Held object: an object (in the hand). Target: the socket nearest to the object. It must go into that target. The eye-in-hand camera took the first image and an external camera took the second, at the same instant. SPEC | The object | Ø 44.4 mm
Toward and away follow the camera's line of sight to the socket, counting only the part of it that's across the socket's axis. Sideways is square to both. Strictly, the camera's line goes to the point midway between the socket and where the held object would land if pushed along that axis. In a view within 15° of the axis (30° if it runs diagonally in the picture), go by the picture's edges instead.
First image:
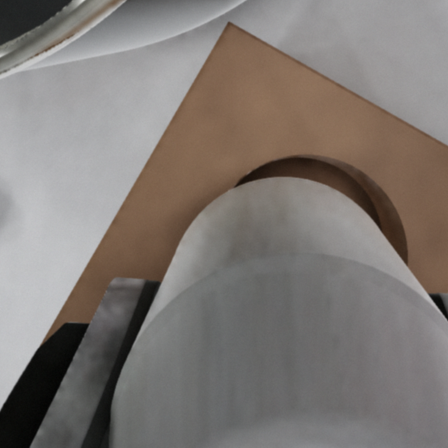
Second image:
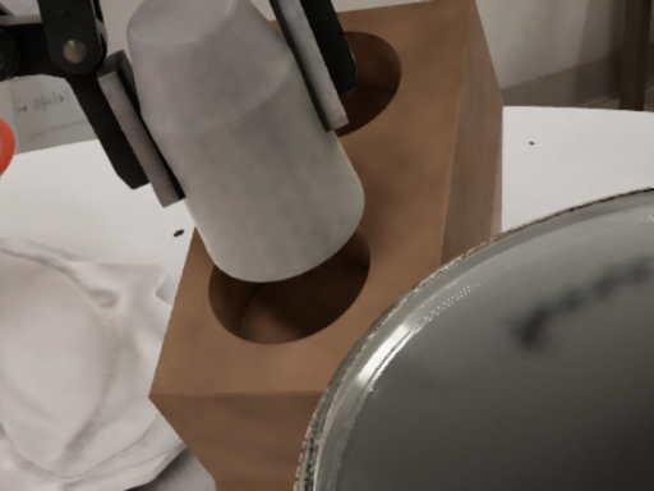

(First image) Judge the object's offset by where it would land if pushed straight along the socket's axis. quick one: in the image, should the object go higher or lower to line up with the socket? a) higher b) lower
a
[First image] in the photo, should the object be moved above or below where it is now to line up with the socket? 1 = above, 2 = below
1
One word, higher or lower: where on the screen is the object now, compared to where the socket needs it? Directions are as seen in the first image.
lower
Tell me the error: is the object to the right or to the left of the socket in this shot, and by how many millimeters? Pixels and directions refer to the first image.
To the left, 6.0 millimeters
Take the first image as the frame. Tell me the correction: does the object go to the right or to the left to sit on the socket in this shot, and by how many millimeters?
To the right, 6.0 millimeters
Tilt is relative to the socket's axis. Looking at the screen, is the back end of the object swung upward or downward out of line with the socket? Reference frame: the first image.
downward
